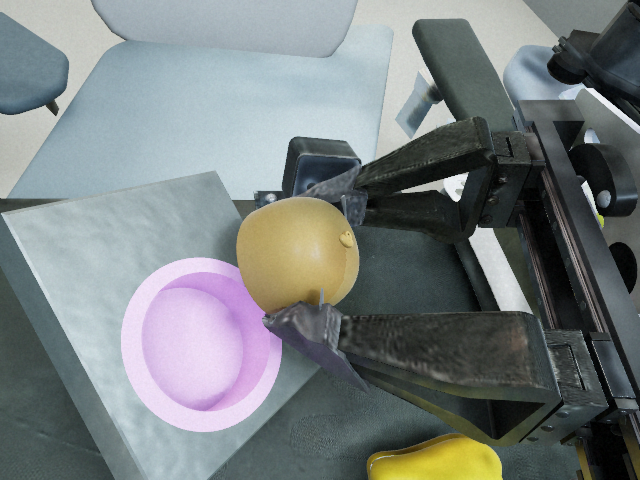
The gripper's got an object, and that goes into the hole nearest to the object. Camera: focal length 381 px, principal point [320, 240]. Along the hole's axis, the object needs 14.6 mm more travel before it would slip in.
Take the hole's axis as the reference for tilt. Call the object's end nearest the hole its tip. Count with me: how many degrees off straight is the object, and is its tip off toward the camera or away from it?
8 degrees, toward the camera.

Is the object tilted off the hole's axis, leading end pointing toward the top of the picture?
Yes

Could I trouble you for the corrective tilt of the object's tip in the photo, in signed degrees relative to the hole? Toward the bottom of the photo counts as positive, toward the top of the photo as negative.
+8°

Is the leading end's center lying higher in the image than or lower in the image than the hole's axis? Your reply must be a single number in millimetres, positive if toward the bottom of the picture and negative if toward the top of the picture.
-13.2

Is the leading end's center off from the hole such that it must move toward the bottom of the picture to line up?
Yes

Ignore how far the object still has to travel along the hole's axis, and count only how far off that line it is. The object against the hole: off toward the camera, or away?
away

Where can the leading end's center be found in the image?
[278, 262]

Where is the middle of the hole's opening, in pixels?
[213, 335]

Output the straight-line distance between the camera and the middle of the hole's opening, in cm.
14.6 cm

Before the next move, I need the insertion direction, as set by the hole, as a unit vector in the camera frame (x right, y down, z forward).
[-0.68, 0.38, 0.63]

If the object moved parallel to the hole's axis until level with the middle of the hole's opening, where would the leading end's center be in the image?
[257, 274]
